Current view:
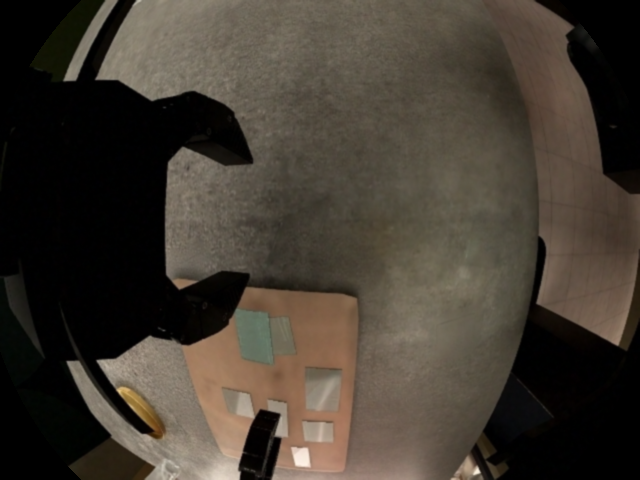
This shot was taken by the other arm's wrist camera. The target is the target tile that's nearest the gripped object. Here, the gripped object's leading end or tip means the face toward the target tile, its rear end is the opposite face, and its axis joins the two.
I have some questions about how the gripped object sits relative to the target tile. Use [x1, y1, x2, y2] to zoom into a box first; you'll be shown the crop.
[230, 370, 330, 470]
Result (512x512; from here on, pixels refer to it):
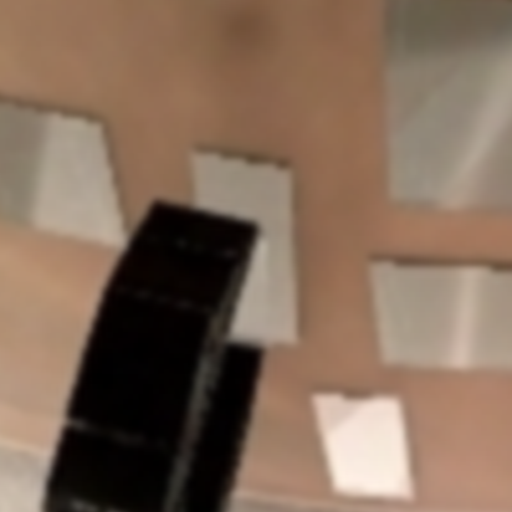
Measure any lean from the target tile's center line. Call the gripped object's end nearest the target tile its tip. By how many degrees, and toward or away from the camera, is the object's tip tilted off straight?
12 degrees, toward the camera.
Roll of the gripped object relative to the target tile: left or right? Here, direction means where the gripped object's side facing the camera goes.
Right
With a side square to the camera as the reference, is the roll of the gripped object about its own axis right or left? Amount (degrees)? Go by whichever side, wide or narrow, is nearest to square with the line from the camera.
8° left
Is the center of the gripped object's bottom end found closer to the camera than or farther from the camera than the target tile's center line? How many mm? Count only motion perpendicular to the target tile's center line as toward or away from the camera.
Can't tell exactly from this view: somewhere between 2.0 mm closer and 9.0 mm farther. A closer look or another angle would help.
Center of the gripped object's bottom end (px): [221, 281]
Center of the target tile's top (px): [247, 256]
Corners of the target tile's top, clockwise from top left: [190, 149], [292, 167], [299, 346], [209, 329]
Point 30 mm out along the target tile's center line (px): [220, 330]
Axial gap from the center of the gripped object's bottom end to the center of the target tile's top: 12.4 mm
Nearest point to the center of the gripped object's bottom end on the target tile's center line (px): [236, 286]
